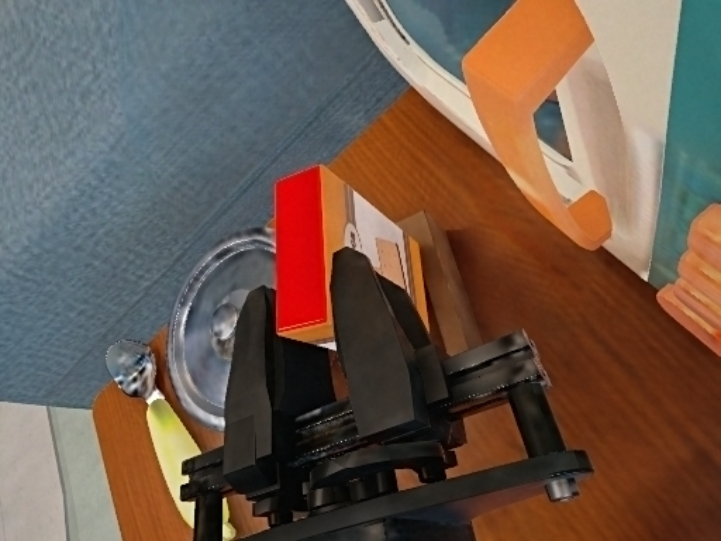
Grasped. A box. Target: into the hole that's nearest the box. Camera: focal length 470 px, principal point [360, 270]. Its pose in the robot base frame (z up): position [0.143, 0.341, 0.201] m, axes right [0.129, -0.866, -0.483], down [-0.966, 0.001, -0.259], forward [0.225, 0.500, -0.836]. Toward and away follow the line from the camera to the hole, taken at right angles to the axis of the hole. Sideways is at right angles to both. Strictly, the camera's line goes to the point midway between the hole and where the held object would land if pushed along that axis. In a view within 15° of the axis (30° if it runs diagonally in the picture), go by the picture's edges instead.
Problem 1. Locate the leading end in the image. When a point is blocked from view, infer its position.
[406, 302]

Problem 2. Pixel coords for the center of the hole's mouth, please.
[405, 301]

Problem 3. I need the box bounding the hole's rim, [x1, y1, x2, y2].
[368, 237, 447, 370]

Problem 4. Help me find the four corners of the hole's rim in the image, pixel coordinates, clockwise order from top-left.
[368, 256], [412, 237], [447, 353], [398, 370]

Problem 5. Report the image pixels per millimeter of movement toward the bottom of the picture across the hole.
2.4

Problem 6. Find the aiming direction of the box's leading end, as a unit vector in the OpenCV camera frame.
[0.49, 0.27, 0.83]

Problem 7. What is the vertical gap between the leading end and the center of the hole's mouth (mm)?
3 mm

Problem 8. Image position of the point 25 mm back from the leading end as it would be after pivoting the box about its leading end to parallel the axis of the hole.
[378, 288]

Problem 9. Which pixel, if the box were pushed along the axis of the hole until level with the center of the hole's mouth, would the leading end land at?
[409, 304]

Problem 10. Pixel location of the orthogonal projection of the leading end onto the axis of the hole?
[402, 300]

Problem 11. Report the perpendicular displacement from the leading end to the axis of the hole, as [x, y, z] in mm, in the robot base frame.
[1.1, 1.9, 0.0]

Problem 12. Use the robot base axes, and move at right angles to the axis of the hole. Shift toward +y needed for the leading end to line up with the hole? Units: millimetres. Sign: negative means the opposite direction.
2

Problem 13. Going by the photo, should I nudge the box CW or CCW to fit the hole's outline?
Nudge it 9° CCW.

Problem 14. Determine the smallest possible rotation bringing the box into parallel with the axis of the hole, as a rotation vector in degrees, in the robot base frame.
[1, -1, 0]

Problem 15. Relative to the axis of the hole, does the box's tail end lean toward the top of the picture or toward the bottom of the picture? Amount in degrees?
up, 1°

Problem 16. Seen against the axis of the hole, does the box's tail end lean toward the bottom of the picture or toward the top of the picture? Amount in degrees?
up, 1°

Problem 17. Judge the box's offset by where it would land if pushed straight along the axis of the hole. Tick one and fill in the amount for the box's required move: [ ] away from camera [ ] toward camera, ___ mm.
Away from camera, 2 mm

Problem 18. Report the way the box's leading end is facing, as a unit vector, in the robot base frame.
[-0.01, -0.01, -1.00]

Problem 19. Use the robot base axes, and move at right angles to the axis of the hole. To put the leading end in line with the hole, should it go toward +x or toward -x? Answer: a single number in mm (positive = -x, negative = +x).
-1
